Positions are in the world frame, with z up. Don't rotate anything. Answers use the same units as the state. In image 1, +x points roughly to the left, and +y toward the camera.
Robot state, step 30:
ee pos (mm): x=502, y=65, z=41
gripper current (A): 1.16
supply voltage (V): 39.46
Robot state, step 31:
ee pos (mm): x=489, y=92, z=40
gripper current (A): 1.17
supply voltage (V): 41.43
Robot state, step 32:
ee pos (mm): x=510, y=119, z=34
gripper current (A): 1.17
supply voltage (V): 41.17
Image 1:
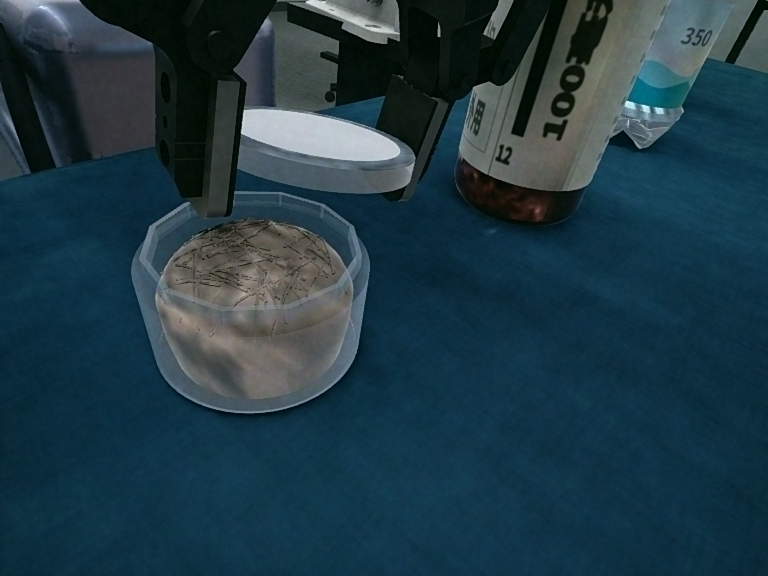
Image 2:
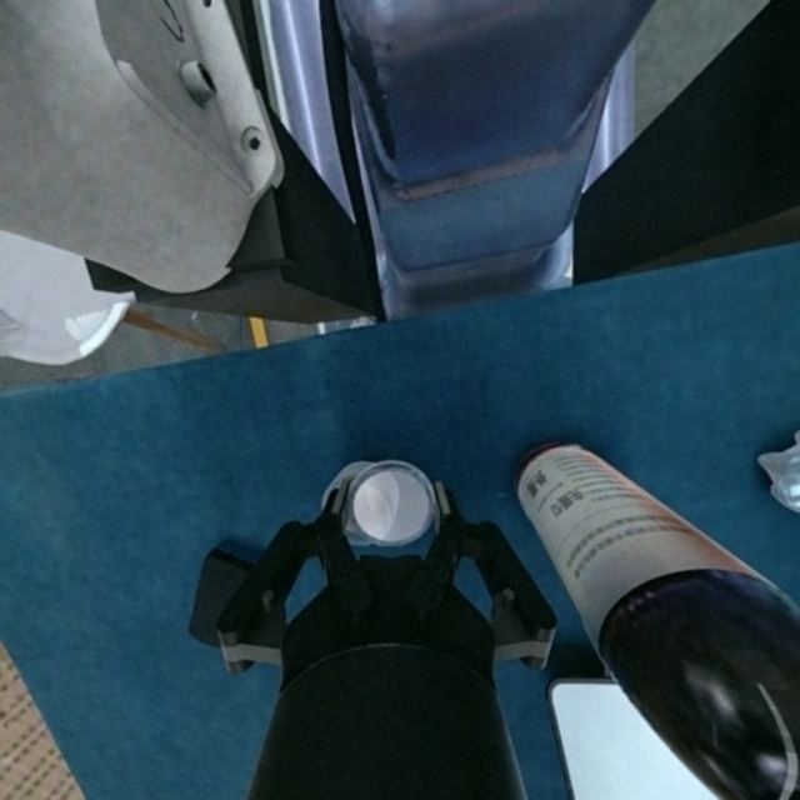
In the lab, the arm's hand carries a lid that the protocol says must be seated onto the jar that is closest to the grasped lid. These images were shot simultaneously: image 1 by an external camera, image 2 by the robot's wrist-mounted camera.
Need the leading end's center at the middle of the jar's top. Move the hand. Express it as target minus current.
x=13, y=34, z=-10
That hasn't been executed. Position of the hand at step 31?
x=489, y=92, z=40
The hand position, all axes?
x=510, y=119, z=34
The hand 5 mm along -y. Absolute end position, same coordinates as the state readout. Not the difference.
x=510, y=114, z=34
